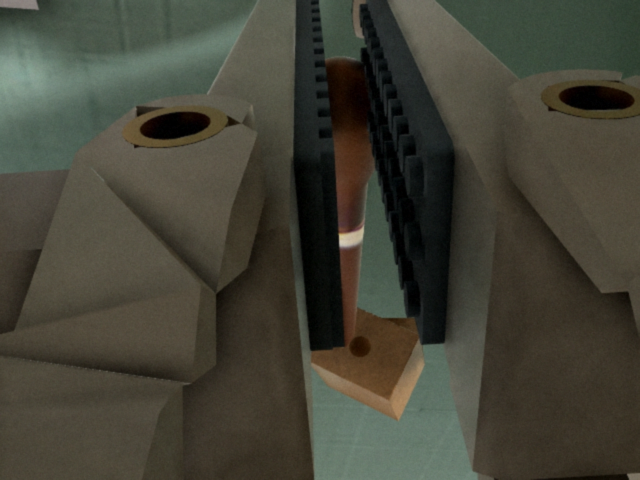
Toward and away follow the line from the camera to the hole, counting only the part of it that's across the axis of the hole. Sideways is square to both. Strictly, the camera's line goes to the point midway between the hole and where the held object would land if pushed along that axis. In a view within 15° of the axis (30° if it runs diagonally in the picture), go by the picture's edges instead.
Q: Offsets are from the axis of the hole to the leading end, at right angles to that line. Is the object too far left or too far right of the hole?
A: left
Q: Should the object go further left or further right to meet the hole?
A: right
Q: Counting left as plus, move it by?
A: -4.2 mm
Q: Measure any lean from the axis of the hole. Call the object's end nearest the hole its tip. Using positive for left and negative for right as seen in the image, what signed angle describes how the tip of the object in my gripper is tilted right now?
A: 6.8°
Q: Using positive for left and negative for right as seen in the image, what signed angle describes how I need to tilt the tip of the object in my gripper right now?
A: -6.8°
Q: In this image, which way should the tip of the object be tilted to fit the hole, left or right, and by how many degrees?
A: Right, 6.8 degrees
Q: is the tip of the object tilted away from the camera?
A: yes
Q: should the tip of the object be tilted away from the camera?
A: no
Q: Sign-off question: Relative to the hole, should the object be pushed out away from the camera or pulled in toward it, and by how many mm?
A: Out away from the camera, 0.8 mm
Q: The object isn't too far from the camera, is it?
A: No, it isn't.
